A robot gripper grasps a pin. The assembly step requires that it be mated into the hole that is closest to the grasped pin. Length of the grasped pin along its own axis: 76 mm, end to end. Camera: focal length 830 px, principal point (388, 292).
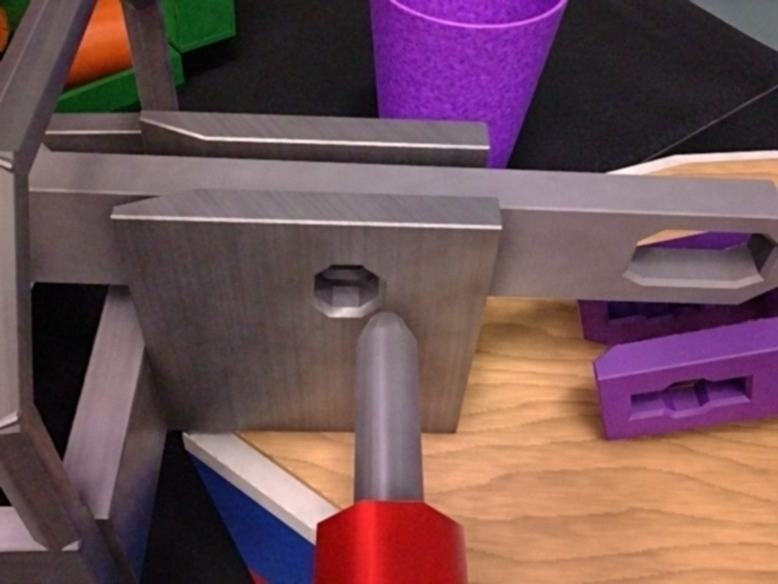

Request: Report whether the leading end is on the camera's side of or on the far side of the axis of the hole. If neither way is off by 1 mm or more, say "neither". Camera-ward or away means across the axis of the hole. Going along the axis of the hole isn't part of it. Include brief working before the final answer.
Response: Leading end at (386, 321), hole at (346, 291)
Gap along the axis ≈ 3.0 mm
Pushed straight in, it lands at (385, 305)
Its miss has a component of 13.5 px away from the camera
Scale that way ≈ 4.56 px/mm
Offset = 13.5 / 4.56 = 3.0 mm
=> far side
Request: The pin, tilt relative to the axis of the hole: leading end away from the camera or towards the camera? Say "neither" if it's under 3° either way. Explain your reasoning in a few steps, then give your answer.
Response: If it were straight, the pin would be seen about 52° from end-on
It's seen about 47° from end-on
Its tail end leans 52 - 47 = 5° towards the camera, so its leading end points away from the camera
=> away
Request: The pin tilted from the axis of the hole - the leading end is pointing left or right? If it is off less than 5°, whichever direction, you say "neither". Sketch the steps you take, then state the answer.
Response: Leading end at (386, 321)
30 mm back along its center line: (388, 511)
If it were straight, that would be at (388, 522)
The difference has a component of 1.1 px left
At about 8.64 px/mm, that's 1.1 / 8.64 = 0.1 mm
Its tail end leans asin(0.1 / 30) = 0° that way
=> neither
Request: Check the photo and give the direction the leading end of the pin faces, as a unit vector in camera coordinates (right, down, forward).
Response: [-0.01, -0.70, 0.71]
